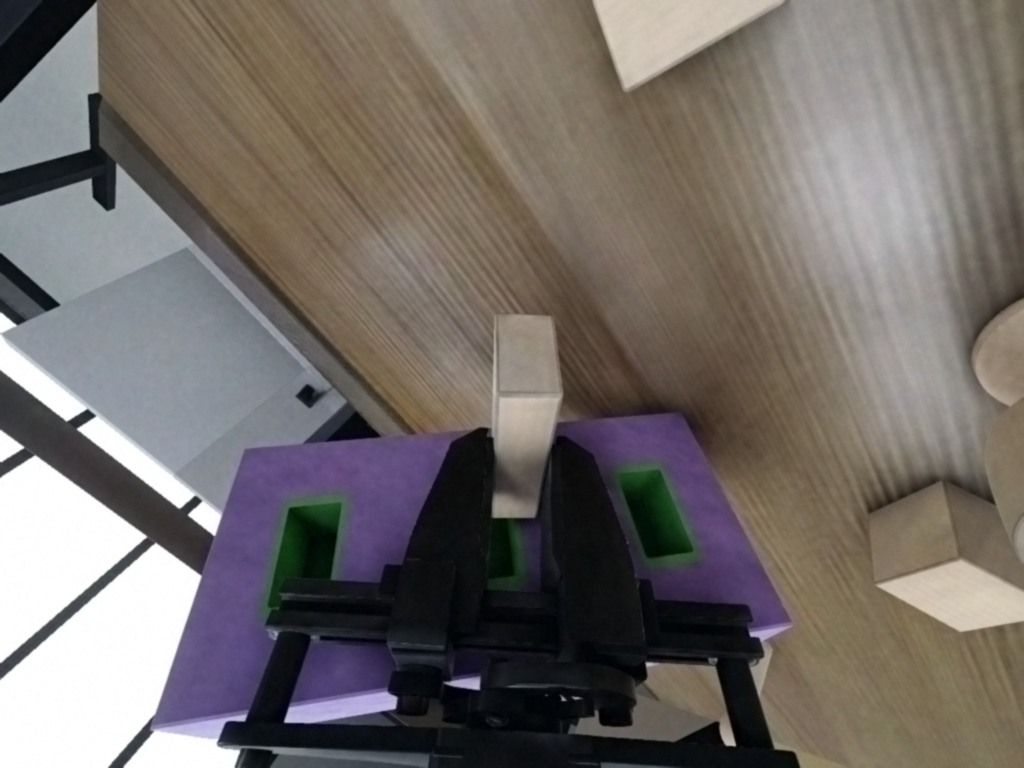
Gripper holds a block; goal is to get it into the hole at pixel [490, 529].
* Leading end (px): (512, 479)
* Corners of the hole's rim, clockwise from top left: (461, 489), (508, 484), (522, 574), (467, 581)
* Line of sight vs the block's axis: 30 deg
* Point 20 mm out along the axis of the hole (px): (490, 499)
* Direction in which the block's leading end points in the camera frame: [-0.06, 0.68, 0.73]
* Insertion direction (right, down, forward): [-0.05, 0.68, 0.73]
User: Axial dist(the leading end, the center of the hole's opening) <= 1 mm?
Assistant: Yes
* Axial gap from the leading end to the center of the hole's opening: 0.4 mm
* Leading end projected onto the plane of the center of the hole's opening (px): (512, 480)
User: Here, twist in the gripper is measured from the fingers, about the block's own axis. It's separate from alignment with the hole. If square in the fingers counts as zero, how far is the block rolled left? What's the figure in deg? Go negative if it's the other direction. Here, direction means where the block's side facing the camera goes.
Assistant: -4
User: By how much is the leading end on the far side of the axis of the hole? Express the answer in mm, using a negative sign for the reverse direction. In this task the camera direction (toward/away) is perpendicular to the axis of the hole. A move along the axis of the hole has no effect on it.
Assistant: +18.3
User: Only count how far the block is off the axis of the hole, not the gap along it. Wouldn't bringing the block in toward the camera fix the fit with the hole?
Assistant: Yes
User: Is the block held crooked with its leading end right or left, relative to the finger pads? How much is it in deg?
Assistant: 0 deg
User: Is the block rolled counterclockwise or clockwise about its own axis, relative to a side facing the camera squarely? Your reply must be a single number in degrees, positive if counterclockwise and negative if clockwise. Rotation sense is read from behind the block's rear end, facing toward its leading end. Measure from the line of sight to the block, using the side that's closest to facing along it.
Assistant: +7
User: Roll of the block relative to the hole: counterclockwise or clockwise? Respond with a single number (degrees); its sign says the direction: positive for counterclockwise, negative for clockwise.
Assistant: -7
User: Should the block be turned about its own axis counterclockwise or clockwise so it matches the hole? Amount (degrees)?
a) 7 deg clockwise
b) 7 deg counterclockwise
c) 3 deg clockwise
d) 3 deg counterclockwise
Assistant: b
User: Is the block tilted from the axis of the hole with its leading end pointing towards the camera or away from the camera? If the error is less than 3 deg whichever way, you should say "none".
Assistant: none
